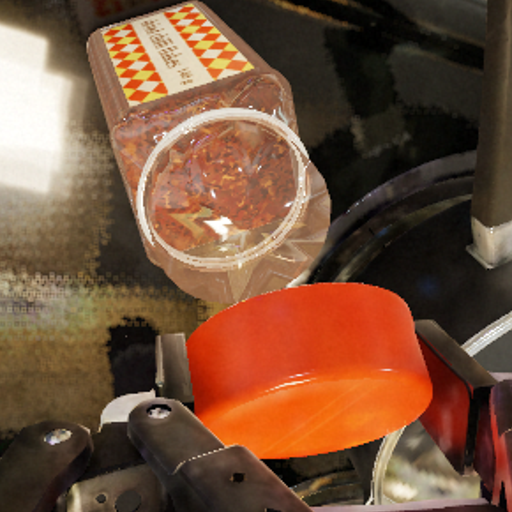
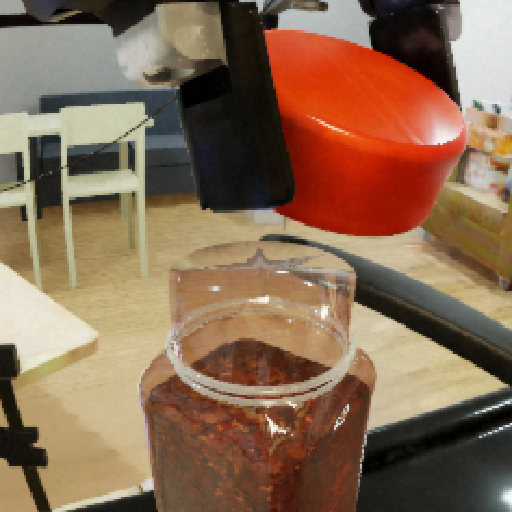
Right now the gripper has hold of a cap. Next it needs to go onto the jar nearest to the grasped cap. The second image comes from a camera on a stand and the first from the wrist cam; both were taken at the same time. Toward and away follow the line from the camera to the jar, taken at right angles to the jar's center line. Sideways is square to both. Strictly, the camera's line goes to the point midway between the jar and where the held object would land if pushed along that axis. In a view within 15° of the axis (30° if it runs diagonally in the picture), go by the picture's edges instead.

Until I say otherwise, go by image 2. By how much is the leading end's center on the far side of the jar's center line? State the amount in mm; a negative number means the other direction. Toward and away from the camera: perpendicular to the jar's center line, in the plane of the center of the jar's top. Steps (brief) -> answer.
Image 2: leading end at [324, 158], jar at [263, 270]
Image 1: leading end at [294, 340], jar at [244, 229]
Let g be the gap along the axis, d the offset away from image 2's camera, and s the offset to the right in image 2
s ≈ 13.3 mm
In image 2 it looks 27.0 mm out along the axis: 0.92 g + 0.38 d - 0.02 s = 27.0
In image 1 it looks -2.4 mm across the axis (right is positive): 0.95 d + 0.32 s = -2.4
Solving: g = 32.5 mm, d = -7.0 mm
Final answer: -7.0

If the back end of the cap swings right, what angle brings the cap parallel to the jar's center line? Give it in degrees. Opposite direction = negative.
-13

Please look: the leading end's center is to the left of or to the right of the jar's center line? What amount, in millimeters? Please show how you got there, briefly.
Leading end at [324, 158], jar at [263, 270]
Gap along the axis ≈ 32.4 mm
Pushed straight on, it lands at [313, 283]
Its miss has a component of 50.8 px right
Scale that way ≈ 3.81 px/mm
Offset = 50.8 / 3.81 = 13.3 mm
Final answer: 13.3 mm right

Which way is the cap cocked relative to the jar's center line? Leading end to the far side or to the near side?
far side
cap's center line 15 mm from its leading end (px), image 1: [307, 396]
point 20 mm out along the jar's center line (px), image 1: [265, 268]
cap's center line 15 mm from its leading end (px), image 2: [347, 104]
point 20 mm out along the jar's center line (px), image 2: [266, 197]
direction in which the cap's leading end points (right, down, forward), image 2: [-0.38, 0.62, 0.69]
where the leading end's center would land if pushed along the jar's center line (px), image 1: [257, 271]

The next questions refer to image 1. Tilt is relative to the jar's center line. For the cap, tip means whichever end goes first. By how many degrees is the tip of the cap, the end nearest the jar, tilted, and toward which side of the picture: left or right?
14° to the right

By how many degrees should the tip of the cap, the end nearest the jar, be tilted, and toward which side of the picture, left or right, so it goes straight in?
14° to the left
